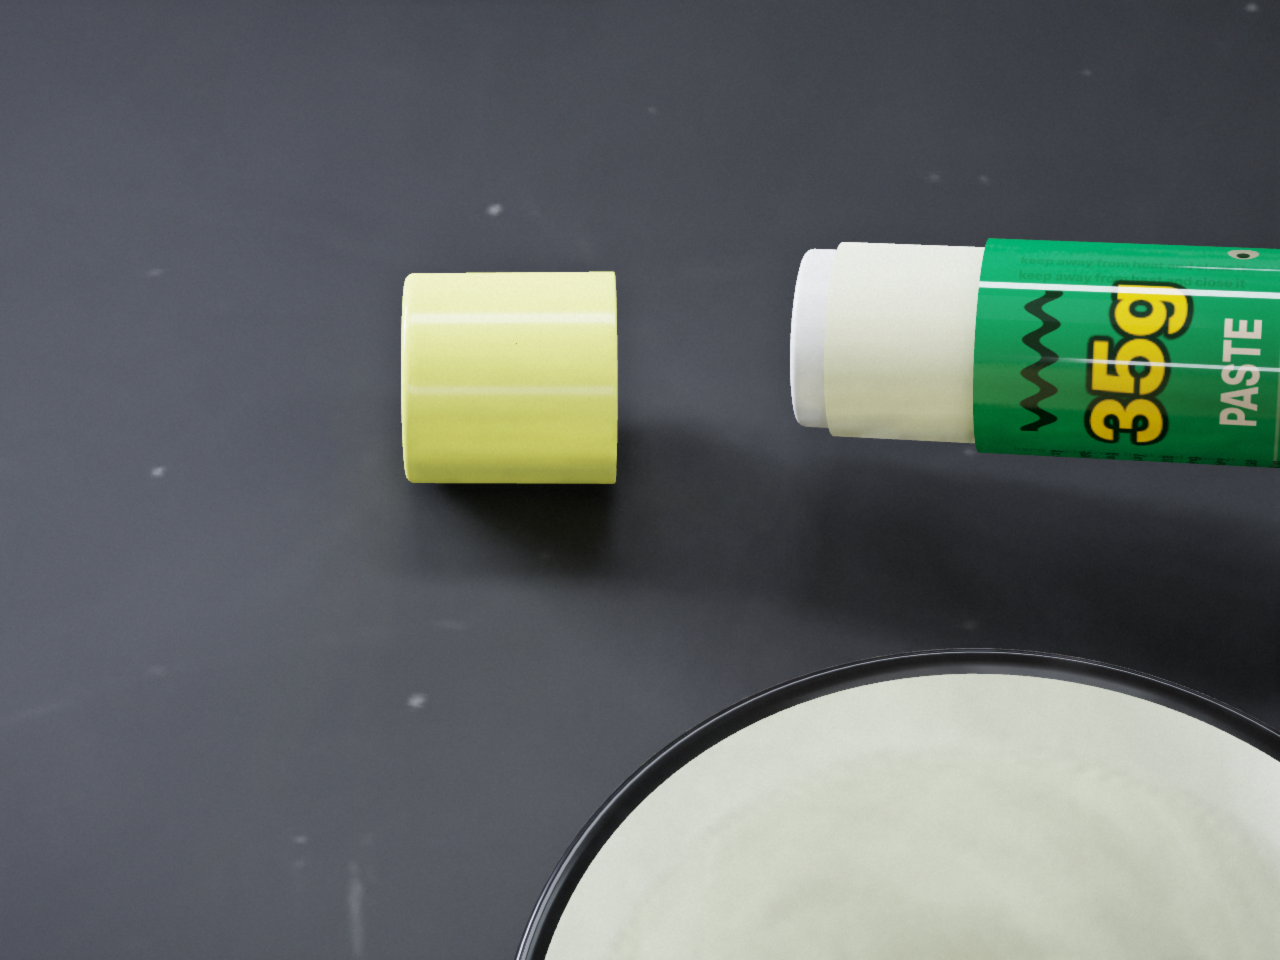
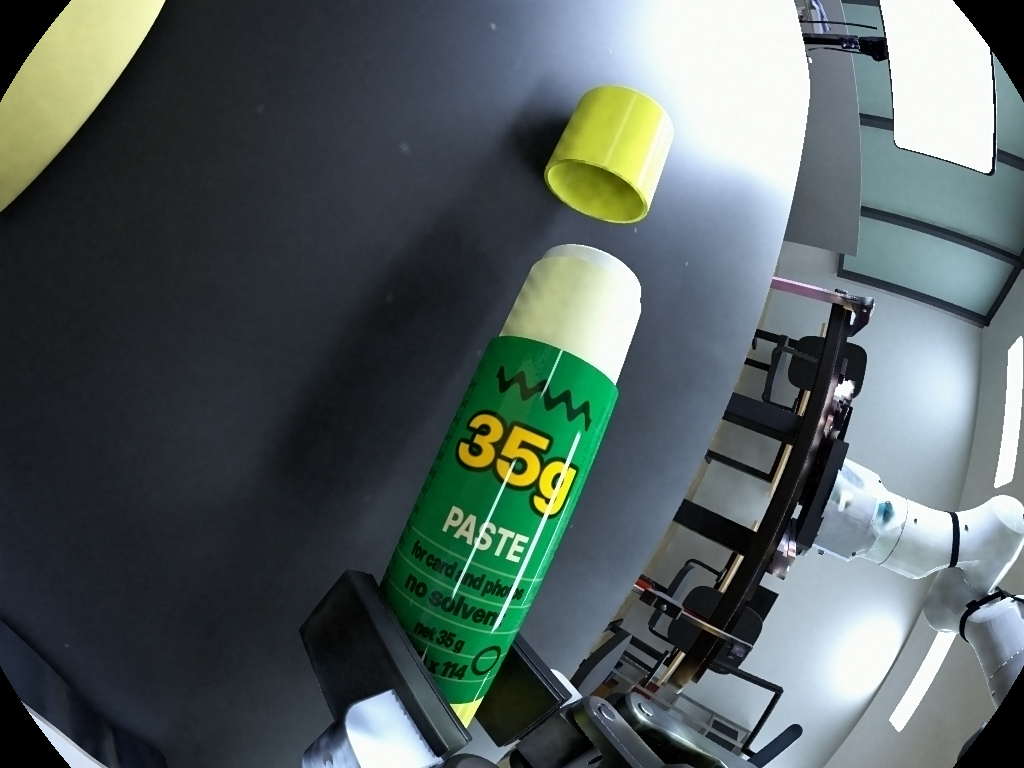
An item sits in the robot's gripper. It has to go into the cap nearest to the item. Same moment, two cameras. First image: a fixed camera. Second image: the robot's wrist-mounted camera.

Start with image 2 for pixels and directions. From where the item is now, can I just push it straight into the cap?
No. Tilt the item's rear end 14° away from the viewer, pivoting on its leading end. Move the item 7.1 mm to the left and 8.6 mm away from the viewer. Then slide it straight in.
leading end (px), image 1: [803, 337]
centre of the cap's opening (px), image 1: [614, 377]
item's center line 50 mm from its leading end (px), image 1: [1166, 353]
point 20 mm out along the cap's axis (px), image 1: [755, 377]
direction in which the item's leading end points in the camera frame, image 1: [-0.98, -0.05, 0.20]
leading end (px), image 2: [591, 277]
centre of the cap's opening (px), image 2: [595, 193]
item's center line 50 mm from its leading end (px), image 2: [505, 480]
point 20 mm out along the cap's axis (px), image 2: [569, 255]
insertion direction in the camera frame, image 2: [0.39, -0.92, -0.01]
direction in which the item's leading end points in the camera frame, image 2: [0.40, -0.89, 0.23]
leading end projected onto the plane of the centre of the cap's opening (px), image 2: [626, 189]
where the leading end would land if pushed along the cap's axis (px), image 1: [616, 337]
